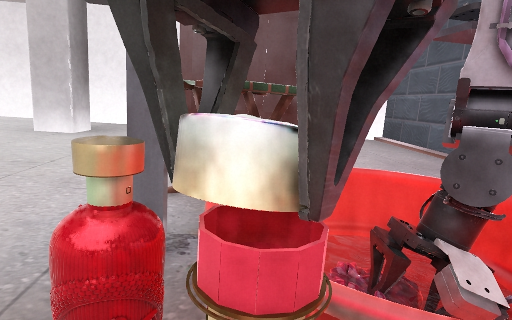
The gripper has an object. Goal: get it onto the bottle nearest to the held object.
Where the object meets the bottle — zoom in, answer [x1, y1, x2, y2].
[40, 40, 320, 320]
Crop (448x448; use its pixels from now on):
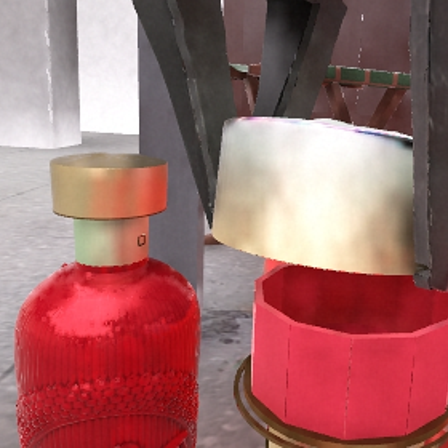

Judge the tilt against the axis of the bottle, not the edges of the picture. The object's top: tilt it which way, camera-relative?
Toward the camera.

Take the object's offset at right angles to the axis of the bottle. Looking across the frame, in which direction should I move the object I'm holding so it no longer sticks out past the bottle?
To the right.

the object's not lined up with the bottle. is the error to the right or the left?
to the left

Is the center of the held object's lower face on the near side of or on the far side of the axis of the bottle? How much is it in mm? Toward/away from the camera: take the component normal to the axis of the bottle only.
4.5 mm to the far side
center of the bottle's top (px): (357, 289)
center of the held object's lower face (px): (327, 248)
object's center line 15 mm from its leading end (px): (338, 174)
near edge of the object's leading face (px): (322, 271)
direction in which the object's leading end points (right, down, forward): [-0.15, 0.99, 0.04]
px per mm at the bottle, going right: 5.1
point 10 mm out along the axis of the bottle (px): (361, 239)
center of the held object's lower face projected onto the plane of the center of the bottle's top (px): (325, 279)
